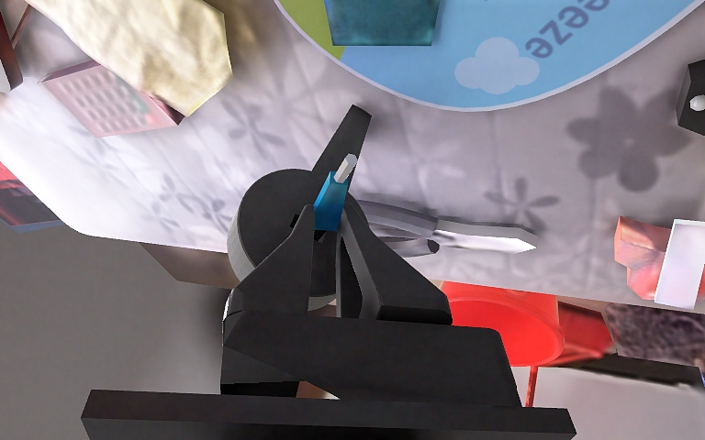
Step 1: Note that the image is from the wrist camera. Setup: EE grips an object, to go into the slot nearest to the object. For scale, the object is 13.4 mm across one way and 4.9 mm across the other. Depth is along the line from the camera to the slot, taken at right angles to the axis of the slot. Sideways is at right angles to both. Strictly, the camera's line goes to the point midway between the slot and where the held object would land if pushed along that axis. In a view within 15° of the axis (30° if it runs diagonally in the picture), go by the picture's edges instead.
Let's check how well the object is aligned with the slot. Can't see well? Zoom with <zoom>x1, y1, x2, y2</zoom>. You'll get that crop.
<zoom>260, 160, 430, 330</zoom>
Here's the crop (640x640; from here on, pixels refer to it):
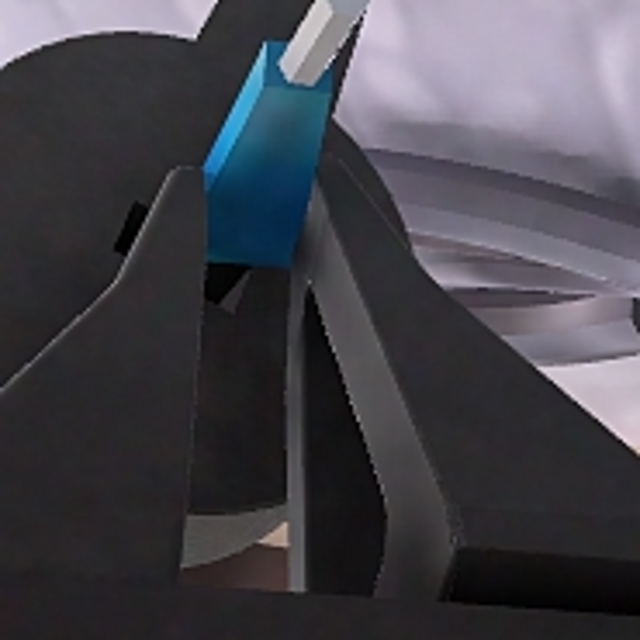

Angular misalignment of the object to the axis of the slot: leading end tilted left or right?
right

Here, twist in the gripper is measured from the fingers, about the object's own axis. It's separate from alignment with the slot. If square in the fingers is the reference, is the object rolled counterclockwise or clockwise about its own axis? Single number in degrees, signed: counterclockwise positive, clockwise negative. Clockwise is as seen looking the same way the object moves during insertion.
-1.4

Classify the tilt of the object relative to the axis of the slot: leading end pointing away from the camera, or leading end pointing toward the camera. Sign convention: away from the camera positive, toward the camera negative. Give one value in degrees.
9.3

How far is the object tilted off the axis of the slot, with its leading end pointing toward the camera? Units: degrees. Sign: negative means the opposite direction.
-9.3

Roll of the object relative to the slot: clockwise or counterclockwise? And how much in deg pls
counterclockwise, 17.2 degrees

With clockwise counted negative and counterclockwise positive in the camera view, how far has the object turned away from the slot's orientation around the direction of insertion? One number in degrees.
+17.2°

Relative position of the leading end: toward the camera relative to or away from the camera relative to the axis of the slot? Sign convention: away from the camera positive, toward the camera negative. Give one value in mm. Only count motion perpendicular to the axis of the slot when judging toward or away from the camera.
-1.0
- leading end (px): (236, 246)
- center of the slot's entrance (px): (184, 256)
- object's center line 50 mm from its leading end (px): (326, 8)
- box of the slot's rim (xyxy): [111, 200, 254, 313]
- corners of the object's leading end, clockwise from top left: (178, 218), (296, 234), (293, 273), (174, 257)
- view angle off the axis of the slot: 33.3 degrees
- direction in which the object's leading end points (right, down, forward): [-0.21, 0.43, 0.88]
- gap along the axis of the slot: 9.9 mm
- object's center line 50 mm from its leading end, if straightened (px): (437, 2)
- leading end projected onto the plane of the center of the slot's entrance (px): (205, 283)
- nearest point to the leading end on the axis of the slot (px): (214, 218)
